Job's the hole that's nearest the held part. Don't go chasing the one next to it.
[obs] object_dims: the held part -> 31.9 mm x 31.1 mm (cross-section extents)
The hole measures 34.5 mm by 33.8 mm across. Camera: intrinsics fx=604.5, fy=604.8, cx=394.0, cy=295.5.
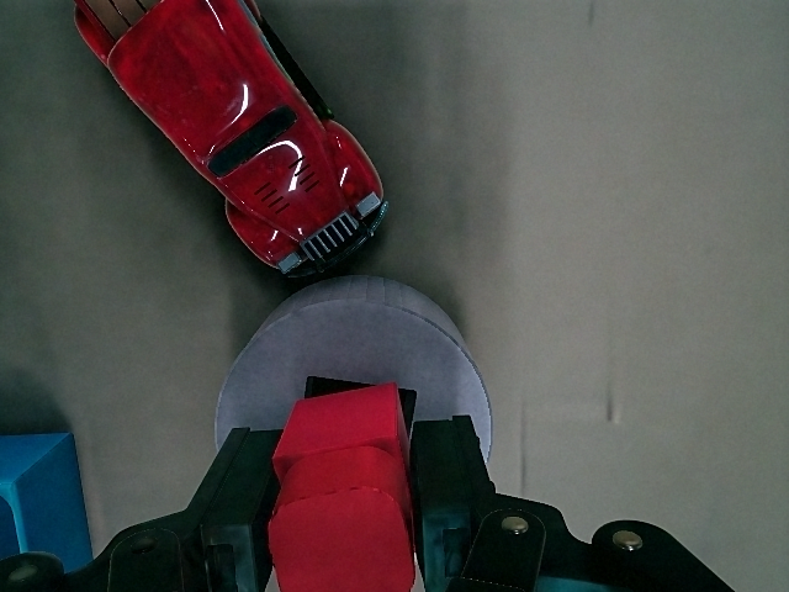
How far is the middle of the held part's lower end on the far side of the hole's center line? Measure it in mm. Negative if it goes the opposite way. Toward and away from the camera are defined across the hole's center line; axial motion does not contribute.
0.2
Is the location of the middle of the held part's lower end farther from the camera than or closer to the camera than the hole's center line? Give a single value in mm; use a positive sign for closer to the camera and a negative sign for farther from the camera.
-0.2
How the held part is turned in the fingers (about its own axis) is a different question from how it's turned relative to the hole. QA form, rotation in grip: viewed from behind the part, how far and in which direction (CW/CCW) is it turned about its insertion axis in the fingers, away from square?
8° CCW
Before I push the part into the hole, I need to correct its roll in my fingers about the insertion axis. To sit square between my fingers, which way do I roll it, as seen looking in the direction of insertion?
Clockwise
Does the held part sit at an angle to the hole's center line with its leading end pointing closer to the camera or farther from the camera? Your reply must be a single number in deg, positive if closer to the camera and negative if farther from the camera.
-1
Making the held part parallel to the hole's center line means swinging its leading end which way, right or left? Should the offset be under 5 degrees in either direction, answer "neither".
neither
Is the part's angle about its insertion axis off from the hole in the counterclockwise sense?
Yes.
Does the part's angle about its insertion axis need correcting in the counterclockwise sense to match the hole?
No.
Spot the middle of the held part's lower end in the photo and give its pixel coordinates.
(356, 439)
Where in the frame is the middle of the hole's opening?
(354, 435)
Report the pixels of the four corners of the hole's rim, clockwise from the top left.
(307, 375), (417, 390), (400, 493), (293, 479)
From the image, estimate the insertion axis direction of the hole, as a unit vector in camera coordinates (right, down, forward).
[-0.02, -0.21, 0.98]
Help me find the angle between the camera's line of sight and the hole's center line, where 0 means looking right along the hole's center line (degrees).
25
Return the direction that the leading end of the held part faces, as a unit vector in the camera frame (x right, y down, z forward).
[-0.01, -0.18, 0.98]
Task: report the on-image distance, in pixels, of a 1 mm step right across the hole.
3.2
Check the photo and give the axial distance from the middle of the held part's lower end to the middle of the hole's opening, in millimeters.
2.4
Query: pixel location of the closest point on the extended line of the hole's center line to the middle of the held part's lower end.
(354, 438)
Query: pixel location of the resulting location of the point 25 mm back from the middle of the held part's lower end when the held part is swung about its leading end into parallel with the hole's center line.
(352, 481)
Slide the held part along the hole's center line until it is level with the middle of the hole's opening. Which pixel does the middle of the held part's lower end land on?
(356, 436)
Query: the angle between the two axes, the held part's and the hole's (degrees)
2
